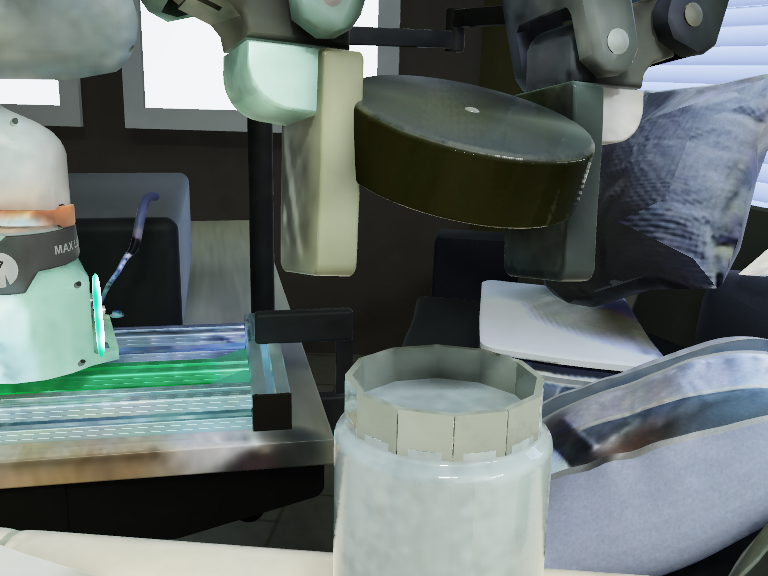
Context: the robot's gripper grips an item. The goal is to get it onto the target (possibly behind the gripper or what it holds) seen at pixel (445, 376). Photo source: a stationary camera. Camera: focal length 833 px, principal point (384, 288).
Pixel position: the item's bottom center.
(455, 177)

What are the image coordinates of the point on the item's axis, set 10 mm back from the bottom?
(468, 123)

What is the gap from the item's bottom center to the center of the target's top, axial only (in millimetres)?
38.5

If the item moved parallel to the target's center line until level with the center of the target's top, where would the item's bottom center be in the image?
(447, 377)

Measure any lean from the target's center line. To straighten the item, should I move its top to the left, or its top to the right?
Top to the left

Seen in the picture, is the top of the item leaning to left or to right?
right

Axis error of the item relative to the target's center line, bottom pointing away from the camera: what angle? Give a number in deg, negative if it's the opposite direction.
11

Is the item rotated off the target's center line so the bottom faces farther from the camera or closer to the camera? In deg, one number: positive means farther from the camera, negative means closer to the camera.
11

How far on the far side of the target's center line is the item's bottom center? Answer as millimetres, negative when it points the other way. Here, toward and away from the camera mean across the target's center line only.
-0.7

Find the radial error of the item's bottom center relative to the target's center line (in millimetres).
0.8
